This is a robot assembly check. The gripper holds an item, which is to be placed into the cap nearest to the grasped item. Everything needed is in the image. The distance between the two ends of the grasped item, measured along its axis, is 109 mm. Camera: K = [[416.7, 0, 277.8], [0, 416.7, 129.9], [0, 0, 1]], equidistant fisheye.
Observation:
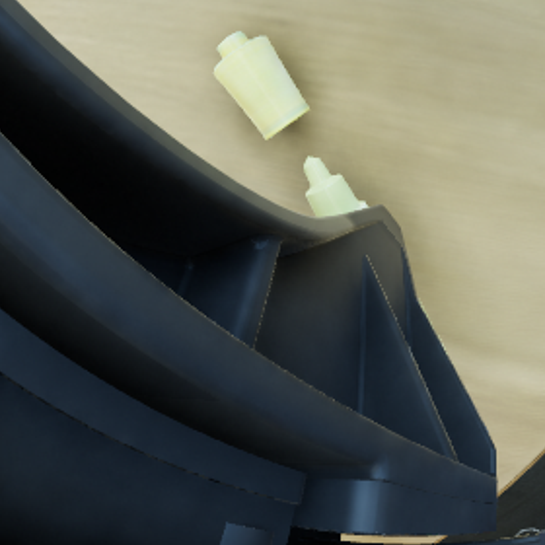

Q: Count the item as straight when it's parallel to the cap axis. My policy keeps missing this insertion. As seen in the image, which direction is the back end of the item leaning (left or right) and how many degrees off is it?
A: Left, 5 degrees

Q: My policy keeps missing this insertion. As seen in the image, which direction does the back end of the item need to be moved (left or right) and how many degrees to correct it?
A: Right, 5 degrees
